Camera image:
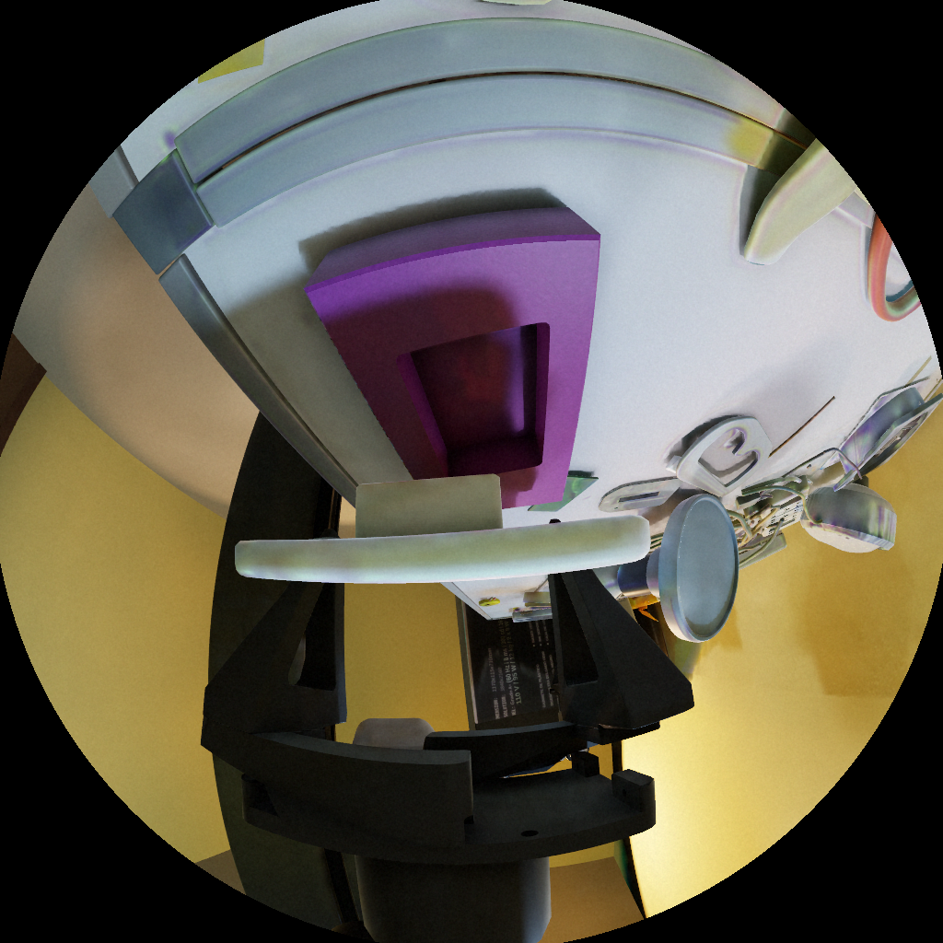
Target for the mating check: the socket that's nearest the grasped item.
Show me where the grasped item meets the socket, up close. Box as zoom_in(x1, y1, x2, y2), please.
zoom_in(250, 270, 620, 640)
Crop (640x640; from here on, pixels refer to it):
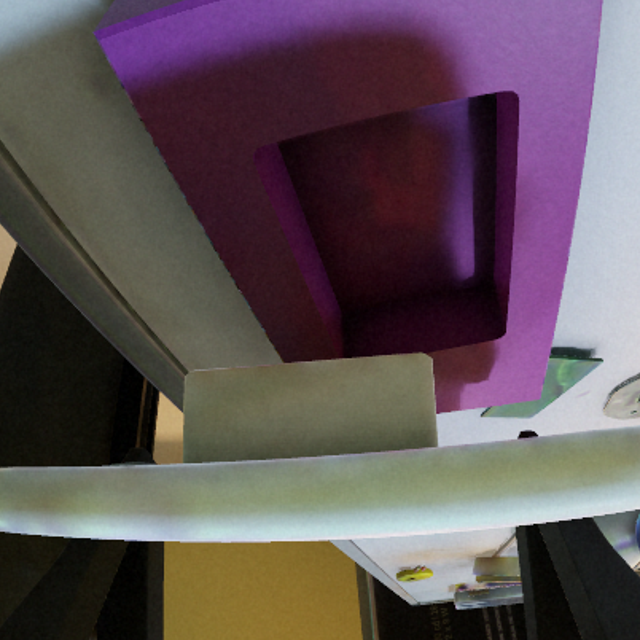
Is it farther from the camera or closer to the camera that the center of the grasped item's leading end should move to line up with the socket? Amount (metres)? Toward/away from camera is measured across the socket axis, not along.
0.0183 m closer
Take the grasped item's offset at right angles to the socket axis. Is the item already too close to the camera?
No
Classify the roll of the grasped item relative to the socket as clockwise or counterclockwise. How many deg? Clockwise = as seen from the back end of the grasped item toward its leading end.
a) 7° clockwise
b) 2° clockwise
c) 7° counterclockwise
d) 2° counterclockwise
a
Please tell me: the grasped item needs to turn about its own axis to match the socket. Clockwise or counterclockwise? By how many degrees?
7° counterclockwise
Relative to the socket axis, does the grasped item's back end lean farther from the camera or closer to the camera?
farther
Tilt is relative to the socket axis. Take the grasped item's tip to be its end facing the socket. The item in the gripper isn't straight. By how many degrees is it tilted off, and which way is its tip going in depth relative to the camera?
12°, tip toward the camera
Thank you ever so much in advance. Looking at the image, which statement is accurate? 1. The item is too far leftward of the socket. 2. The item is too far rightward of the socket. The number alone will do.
1
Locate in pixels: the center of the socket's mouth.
(408, 264)
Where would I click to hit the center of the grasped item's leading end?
(325, 402)
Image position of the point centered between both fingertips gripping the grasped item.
(330, 454)
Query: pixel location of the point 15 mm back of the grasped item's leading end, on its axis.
(329, 485)
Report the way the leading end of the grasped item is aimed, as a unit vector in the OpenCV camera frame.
[-0.06, -0.95, 0.31]
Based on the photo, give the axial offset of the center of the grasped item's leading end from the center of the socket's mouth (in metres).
0.0156
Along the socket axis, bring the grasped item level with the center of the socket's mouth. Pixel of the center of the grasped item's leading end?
(324, 329)
